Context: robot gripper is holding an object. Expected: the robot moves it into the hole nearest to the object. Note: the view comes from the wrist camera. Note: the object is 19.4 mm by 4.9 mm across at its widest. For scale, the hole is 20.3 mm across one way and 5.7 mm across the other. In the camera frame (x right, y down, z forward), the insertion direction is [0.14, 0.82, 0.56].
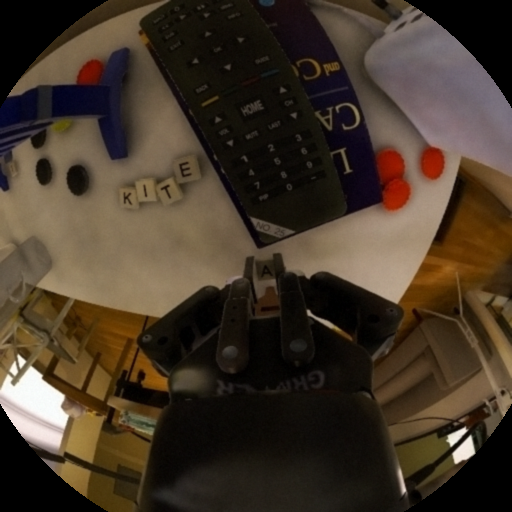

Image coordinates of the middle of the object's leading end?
(267, 279)
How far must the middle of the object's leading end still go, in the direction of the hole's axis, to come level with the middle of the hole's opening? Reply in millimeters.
33.7 mm
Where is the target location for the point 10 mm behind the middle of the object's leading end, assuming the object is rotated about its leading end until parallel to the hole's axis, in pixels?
(266, 269)
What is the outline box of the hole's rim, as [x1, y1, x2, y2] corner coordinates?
[260, 305, 282, 311]
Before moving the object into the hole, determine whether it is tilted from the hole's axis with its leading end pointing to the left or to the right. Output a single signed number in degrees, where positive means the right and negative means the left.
1
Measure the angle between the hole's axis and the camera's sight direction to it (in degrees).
41
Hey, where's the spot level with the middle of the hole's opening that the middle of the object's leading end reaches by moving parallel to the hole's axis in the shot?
(270, 305)
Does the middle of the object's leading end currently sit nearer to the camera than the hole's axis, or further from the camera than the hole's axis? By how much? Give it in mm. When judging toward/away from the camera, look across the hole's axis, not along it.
4.4 mm further
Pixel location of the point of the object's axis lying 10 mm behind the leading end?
(265, 269)
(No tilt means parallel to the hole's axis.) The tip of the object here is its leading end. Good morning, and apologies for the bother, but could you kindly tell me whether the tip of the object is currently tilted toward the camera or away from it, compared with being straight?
Toward
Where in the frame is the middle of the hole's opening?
(271, 308)
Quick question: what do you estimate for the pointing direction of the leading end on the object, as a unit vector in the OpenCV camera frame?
[0.15, 0.88, 0.45]
